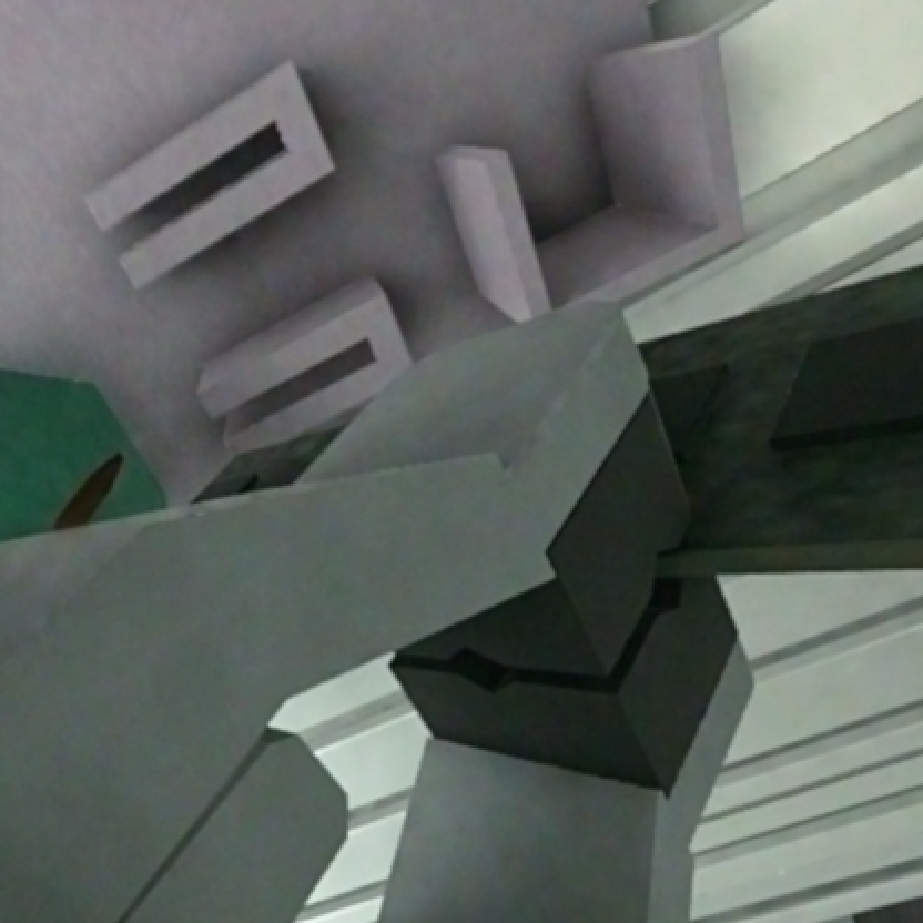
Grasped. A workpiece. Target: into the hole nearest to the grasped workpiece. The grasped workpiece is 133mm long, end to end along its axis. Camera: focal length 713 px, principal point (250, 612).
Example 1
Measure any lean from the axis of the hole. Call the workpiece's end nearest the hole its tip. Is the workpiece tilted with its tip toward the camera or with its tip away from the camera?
It's tilted 26° with its tip away from the camera.

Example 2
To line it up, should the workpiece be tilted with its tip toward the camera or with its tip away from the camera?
Tilt it 26° with its tip toward the camera.

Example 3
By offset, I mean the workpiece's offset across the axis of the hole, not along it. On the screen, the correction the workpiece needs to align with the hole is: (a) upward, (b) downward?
(a) upward

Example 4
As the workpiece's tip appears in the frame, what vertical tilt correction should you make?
Tip tilted down

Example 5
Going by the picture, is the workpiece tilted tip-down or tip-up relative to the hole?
tip-up

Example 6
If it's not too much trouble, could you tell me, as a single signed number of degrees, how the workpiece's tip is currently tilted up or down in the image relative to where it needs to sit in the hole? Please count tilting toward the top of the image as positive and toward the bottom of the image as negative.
+4°
